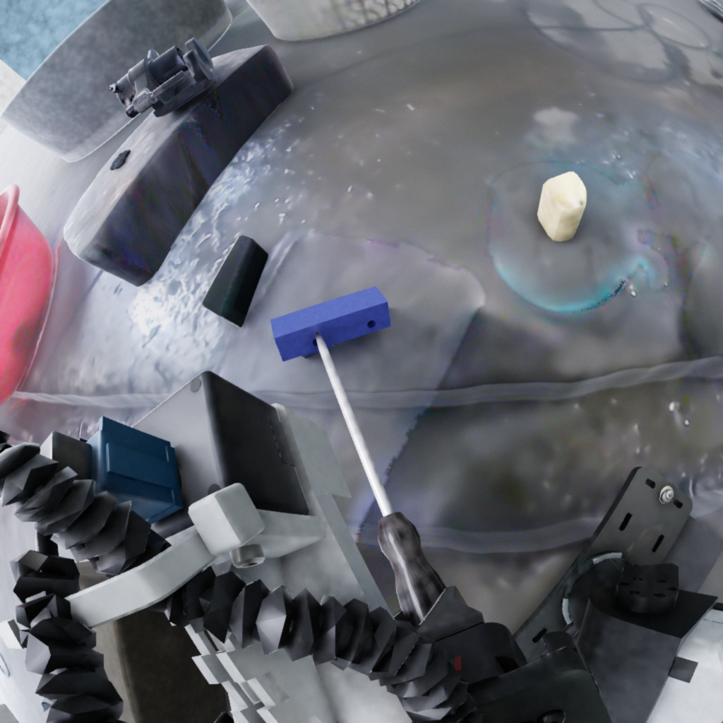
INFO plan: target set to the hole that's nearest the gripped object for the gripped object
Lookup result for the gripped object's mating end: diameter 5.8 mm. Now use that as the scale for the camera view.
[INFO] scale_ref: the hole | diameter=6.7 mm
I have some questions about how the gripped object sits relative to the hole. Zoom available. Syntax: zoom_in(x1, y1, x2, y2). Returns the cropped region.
zoom_in(270, 280, 370, 380)
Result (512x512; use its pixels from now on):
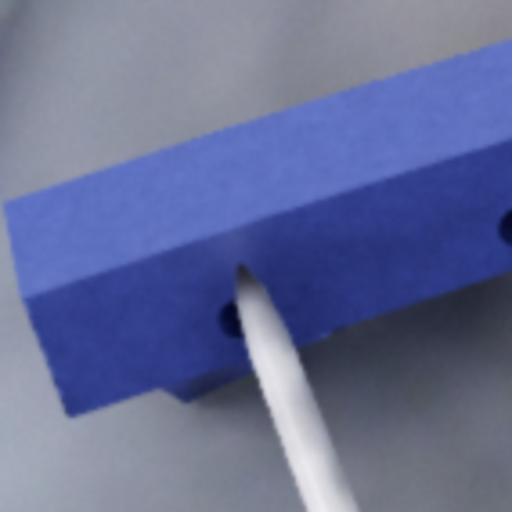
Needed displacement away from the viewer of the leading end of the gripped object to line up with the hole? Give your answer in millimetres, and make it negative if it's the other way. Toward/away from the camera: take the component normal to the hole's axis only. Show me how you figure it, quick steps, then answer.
Leading end at (240, 267), hole at (240, 317)
Gap along the axis ≈ 0.8 mm
Pushed straight in, it lands at (239, 264)
Its miss has a component of 50.4 px toward the viewer
Scale that way ≈ 5.86 px/mm
Offset = 50.4 / 5.86 = 8.6 mm
=> 8.6
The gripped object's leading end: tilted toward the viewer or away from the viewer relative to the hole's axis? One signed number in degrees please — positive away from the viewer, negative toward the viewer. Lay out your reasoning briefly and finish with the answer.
If it were straight, the gripped object would be seen about 34° from end-on
It's seen about 43° from end-on
Its rear end leans 43 - 34 = 9° away from the viewer, so its leading end points toward the viewer
=> -9
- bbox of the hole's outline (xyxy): [217, 297, 263, 337]
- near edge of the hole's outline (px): (233, 299)
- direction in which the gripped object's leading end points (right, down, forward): [-0.33, -0.69, 0.65]
